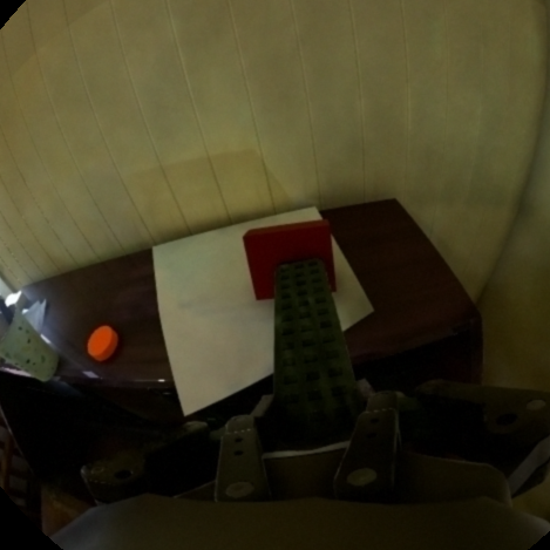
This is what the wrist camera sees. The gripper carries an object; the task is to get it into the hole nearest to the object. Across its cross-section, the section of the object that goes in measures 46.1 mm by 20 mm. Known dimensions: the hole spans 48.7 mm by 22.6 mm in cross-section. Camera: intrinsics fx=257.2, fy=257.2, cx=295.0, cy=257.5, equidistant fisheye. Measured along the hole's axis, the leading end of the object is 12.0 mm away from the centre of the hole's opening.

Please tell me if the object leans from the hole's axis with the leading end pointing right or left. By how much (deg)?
6.0° left
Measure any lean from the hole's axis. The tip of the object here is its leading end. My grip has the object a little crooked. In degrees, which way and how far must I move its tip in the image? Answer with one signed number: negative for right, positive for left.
-6.0°
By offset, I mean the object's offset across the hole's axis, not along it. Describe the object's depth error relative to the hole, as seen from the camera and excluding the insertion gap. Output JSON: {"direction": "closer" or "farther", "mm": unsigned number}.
{"direction": "closer", "mm": 6.2}
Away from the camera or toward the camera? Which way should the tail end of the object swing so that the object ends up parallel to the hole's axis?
Toward
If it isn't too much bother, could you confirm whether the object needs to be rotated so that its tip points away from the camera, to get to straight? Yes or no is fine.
Yes
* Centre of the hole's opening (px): (301, 270)
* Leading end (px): (299, 268)
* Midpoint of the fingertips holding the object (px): (317, 403)
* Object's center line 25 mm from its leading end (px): (301, 283)
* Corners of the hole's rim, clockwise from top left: (276, 262), (324, 256), (326, 277), (279, 282)
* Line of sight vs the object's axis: 32.9°
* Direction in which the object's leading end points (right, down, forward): [-0.05, -0.50, 0.86]
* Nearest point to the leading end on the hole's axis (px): (301, 274)
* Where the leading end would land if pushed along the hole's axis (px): (300, 264)
